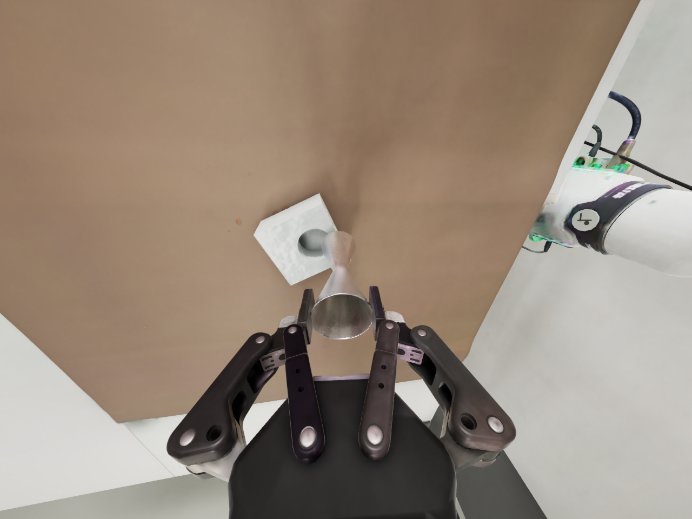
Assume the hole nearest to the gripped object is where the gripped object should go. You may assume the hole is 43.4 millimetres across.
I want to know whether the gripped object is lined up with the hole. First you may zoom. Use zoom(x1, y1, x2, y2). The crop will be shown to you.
zoom(260, 190, 390, 320)
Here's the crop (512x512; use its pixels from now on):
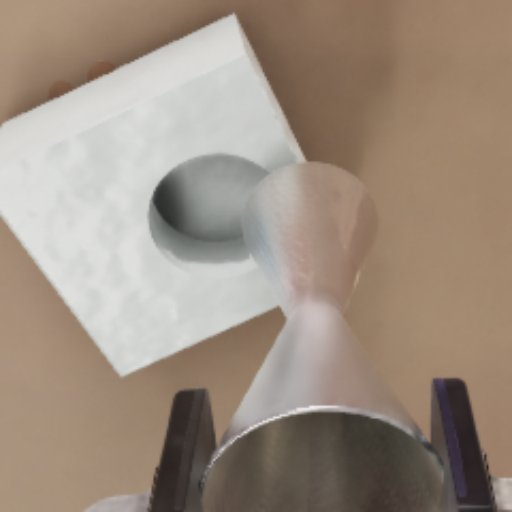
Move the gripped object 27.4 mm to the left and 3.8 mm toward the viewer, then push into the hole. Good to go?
Not yet. Swing the gripped object's back end 7° to the right, pivoting on its leading end. Then make that move, and push it straight in.
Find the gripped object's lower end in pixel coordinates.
(310, 224)
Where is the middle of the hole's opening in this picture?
(219, 218)
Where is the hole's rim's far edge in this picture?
(233, 276)
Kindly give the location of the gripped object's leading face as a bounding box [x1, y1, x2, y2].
[241, 161, 378, 283]
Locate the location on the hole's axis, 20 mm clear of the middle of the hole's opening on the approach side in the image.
(222, 248)
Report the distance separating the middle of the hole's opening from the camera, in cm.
26.3 cm
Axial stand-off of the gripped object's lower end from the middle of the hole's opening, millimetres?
9.2 mm
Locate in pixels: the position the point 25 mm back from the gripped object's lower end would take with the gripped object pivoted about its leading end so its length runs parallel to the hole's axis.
(322, 263)
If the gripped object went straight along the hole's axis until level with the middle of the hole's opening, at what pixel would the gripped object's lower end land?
(306, 212)
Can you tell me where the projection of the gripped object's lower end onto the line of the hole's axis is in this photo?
(220, 231)
